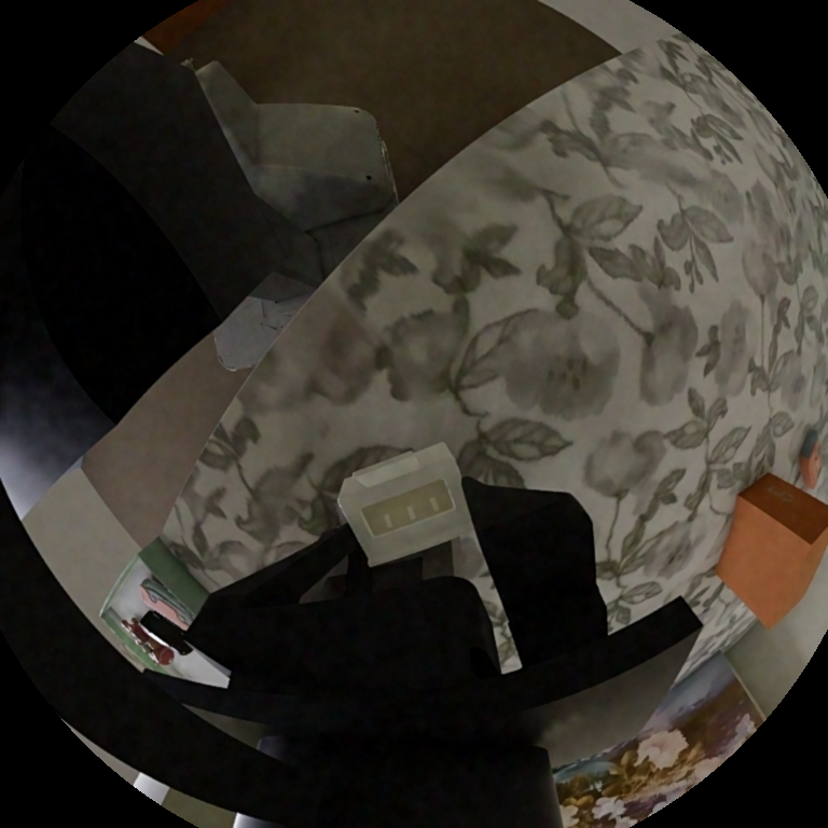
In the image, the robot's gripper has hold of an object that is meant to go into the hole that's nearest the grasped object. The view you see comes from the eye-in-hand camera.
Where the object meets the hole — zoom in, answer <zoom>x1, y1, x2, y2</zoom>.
<zoom>220, 330, 680, 790</zoom>
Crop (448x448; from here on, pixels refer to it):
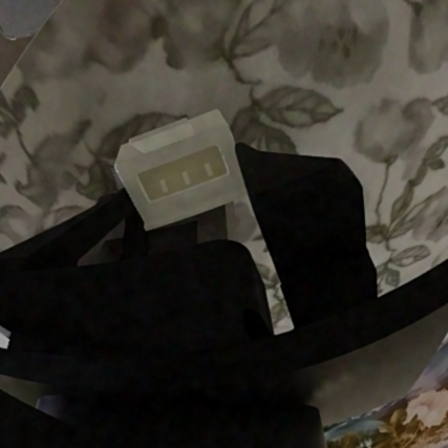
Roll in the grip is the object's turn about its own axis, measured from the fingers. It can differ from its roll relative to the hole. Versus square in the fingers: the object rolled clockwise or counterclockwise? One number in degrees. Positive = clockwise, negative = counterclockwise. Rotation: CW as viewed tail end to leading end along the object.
-8
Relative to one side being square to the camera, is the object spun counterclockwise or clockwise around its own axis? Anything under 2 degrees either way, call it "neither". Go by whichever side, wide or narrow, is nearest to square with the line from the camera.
clockwise
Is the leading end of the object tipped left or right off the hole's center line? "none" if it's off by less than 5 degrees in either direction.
none
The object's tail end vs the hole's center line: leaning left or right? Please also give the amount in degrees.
right, 1 degree
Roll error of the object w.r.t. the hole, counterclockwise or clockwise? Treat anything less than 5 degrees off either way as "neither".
counterclockwise
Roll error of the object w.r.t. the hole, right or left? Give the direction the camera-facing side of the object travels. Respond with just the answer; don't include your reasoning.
right
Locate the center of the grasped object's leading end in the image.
(196, 199)
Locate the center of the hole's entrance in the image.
(143, 251)
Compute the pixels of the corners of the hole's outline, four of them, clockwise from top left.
(103, 240), (198, 219), (196, 261), (87, 279)
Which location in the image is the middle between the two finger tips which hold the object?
(188, 176)
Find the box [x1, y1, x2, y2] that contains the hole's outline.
[87, 219, 198, 279]
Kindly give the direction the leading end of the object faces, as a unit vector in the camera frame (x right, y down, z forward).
[0.35, 0.92, 0.19]
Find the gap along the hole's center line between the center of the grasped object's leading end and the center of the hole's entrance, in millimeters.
13 mm
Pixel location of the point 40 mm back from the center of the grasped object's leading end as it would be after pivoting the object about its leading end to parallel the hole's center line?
(161, 122)
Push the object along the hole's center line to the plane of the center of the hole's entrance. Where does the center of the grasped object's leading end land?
(205, 220)
